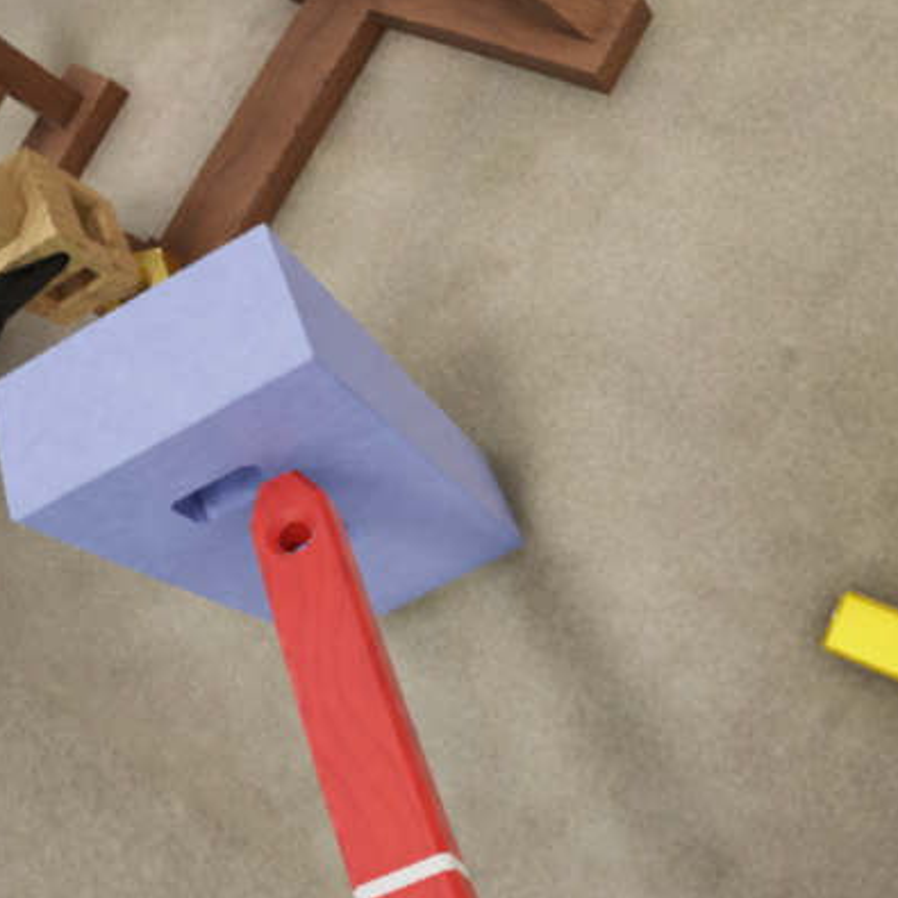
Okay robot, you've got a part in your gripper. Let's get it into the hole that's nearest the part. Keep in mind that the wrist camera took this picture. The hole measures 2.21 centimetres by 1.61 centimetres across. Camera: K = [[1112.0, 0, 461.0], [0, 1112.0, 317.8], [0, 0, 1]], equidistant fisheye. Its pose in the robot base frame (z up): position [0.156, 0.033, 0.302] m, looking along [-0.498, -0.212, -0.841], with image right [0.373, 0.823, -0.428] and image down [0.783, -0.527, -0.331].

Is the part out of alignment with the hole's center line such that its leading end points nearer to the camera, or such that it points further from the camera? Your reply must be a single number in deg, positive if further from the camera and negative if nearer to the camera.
+16
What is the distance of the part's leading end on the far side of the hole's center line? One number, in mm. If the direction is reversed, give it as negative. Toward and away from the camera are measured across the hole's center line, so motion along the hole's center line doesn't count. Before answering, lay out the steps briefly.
Leading end at [285, 487], hole at [225, 494]
Gap along the axis ≈ 4.0 mm
Pushed straight in, it lands at [280, 472]
Its miss has a component of 4.1 px nearer to the camera
Scale that way ≈ 1.98 px/mm
Offset = 4.1 / 1.98 = 2.1 mm
Final answer: -2.1
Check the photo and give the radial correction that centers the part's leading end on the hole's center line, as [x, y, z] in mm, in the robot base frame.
[0.0, -12.5, 4.6]
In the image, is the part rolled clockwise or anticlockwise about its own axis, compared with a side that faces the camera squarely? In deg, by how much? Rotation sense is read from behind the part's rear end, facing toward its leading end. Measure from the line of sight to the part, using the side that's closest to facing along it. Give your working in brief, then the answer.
Across its leading end, its midline runs from [264, 497] to [306, 478]
Square to the camera, that would run from [262, 494] to [308, 481]
So it's rolled about 14° anticlockwise
Final answer: anticlockwise, 14°
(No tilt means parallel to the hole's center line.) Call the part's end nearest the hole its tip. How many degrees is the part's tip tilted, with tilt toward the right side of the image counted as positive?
3°
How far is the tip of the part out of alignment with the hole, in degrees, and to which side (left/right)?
3 degrees, right
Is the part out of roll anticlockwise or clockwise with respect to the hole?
clockwise
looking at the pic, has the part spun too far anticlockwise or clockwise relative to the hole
clockwise
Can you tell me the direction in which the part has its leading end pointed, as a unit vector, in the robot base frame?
[-0.96, -0.09, -0.27]
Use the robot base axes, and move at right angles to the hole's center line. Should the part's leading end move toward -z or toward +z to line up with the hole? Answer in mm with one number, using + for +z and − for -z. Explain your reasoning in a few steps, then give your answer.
Move to the right ≈ -13.2 mm, along [0.00, 0.87, -0.49]
Move further from the camera ≈ 2.1 mm, along [0.00, -0.49, -0.87]
z: -13.2 × -0.49 + 2.1 × -0.87 = 4.6 mm
Final answer: +4.6
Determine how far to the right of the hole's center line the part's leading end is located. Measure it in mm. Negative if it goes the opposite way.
+13.2
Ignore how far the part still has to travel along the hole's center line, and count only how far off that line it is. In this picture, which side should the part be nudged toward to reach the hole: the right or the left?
It should be nudged toward the left.
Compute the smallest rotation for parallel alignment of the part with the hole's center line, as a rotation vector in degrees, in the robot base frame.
[0, 16, -5]
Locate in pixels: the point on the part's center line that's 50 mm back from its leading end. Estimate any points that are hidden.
[342, 674]
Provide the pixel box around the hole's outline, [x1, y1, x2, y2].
[165, 462, 283, 524]
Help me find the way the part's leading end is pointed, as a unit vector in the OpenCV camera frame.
[-0.32, -0.61, 0.72]
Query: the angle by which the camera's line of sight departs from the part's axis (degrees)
49°
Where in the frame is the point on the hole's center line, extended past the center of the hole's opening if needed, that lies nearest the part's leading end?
[230, 510]
